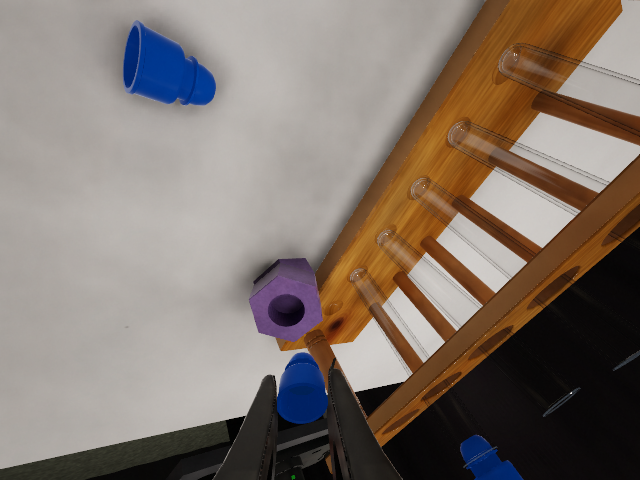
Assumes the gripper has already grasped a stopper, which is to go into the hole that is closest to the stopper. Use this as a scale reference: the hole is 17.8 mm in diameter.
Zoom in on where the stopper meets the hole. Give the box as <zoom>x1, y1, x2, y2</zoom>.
<zoom>210, 260, 400, 450</zoom>
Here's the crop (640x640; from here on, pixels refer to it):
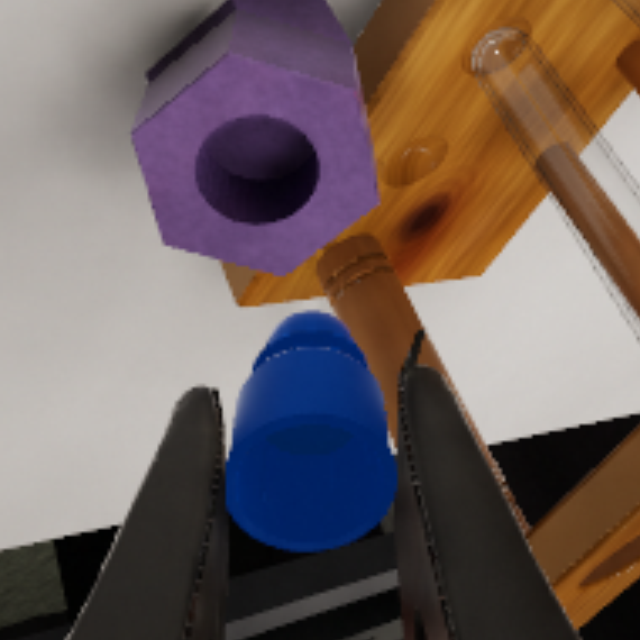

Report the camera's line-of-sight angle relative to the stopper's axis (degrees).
40 degrees

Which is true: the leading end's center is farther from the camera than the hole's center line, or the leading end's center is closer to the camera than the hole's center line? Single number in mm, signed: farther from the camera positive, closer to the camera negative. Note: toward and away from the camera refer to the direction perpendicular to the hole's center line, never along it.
2.1

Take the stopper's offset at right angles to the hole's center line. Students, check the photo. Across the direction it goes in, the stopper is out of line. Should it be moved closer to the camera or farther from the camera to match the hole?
Closer

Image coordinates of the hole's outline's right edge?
[319, 173]

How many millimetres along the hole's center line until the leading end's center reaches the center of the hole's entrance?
31.5 mm

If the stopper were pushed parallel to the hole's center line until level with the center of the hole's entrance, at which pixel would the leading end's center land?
[311, 185]

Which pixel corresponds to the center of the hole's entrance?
[257, 170]

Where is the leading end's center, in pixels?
[310, 337]

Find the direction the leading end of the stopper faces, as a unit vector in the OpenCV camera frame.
[-0.06, -0.29, 0.96]

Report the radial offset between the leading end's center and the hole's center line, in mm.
8.2 mm
